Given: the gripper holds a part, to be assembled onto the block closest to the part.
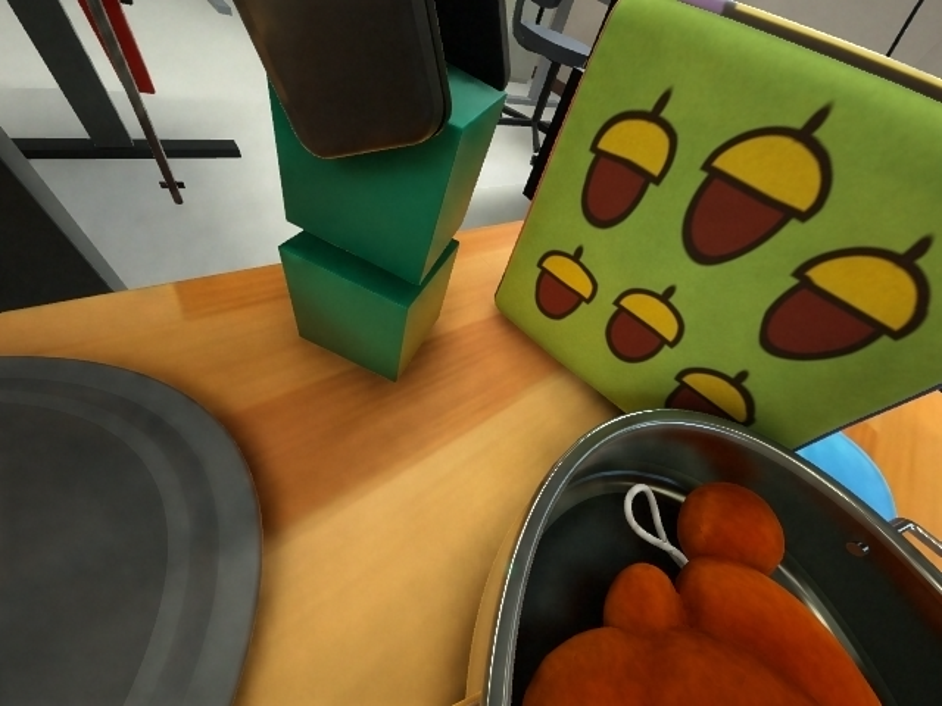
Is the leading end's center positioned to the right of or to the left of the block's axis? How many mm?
right, 1.2 mm
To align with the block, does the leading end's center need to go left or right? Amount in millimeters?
left, 1.2 mm
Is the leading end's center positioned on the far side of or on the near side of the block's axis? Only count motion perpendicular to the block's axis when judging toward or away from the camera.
far side
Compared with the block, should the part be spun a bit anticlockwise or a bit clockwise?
clockwise
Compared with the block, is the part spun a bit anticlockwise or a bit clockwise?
anticlockwise
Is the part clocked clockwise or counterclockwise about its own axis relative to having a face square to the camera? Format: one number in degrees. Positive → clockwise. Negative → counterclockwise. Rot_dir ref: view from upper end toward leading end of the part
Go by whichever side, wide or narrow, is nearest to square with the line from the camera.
22
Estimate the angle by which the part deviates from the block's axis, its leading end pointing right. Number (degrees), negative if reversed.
-4
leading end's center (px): (386, 223)
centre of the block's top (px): (380, 243)
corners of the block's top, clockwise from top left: (275, 245), (359, 192), (461, 241), (407, 309)
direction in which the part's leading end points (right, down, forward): [-0.33, 0.56, 0.76]
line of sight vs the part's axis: 57°
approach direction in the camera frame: [-0.27, 0.59, 0.77]
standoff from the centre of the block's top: 2.7 mm
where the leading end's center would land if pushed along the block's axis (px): (385, 233)
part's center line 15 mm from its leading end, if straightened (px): (391, 153)
